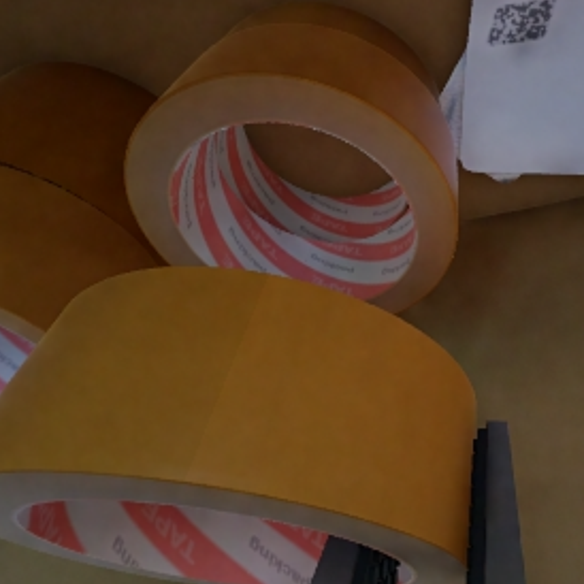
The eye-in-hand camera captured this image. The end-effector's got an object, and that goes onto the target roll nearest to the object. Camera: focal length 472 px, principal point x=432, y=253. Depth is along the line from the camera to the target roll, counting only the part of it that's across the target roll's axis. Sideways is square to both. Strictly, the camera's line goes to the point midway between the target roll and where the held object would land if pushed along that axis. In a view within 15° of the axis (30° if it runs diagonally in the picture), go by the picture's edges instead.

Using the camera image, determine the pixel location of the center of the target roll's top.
x=297, y=230
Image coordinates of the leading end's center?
x=279, y=395
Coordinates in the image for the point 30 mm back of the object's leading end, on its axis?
x=237, y=527
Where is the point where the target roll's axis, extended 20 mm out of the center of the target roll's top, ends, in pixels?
x=281, y=276
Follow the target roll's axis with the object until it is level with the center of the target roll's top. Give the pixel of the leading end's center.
x=318, y=256
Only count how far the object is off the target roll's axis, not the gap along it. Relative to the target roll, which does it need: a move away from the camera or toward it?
toward
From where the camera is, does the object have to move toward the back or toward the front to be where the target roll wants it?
front
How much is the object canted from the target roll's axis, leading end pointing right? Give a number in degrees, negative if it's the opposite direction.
1
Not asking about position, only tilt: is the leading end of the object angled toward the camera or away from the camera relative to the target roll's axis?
Toward
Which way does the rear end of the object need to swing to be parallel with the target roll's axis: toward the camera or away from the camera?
Toward
